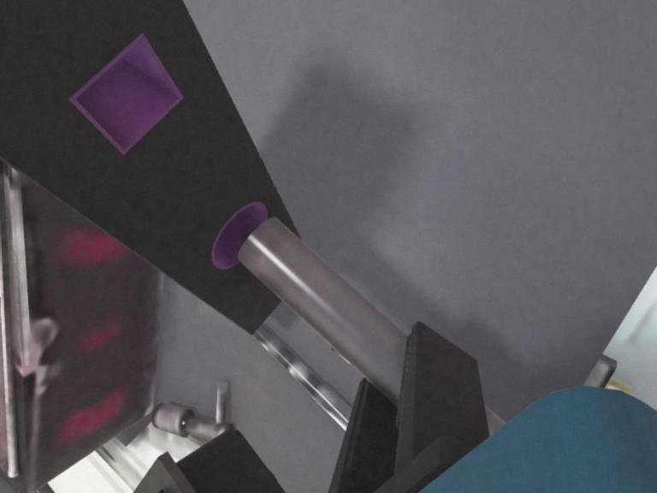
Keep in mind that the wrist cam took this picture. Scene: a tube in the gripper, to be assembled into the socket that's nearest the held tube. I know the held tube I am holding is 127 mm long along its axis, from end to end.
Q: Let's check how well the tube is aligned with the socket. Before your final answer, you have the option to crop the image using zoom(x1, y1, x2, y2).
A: zoom(150, 120, 430, 400)
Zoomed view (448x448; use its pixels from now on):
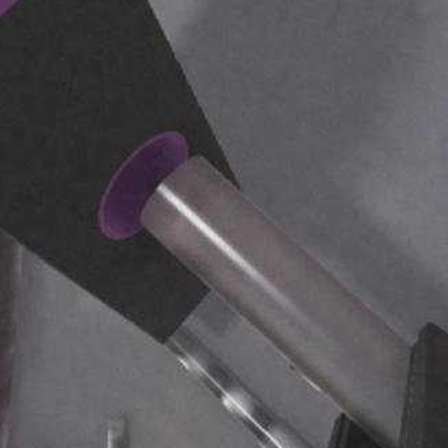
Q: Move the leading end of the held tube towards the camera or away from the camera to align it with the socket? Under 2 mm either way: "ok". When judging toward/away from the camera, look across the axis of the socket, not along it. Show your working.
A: Leading end at (167, 186), socket at (145, 186)
Gap along the axis ≈ 2.7 mm
Pushed straight in, it lands at (159, 180)
Its miss has a component of 6.0 px away from the camera
Scale that way ≈ 2.19 px/mm
Offset = 6.0 / 2.19 = 2.7 mm
Final answer: Towards
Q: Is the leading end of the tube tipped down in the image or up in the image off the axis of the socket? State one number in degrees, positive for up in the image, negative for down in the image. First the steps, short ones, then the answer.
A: Leading end at (167, 186)
50 mm back along its center line: (335, 339)
If it were straight, that would be at (341, 324)
The difference has a component of 15.7 px down in the image
At about 4.86 px/mm, that's 15.7 / 4.86 = 3.2 mm
Its rear end leans asin(3.2 / 50) = 4° that way, so its leading end points up in the image
Final answer: +4
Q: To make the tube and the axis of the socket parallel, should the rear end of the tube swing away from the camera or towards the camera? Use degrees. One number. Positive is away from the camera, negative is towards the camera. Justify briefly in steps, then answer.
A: If it were straight, the tube would be seen about 62° from end-on
It's seen about 73° from end-on
Its rear end leans 73 - 62 = 11° away from the camera, so its leading end points towards the camera
Final answer: -11
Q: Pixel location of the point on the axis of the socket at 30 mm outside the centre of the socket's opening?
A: (245, 267)
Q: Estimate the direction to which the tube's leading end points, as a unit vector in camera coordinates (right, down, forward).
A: [-0.74, -0.65, 0.16]
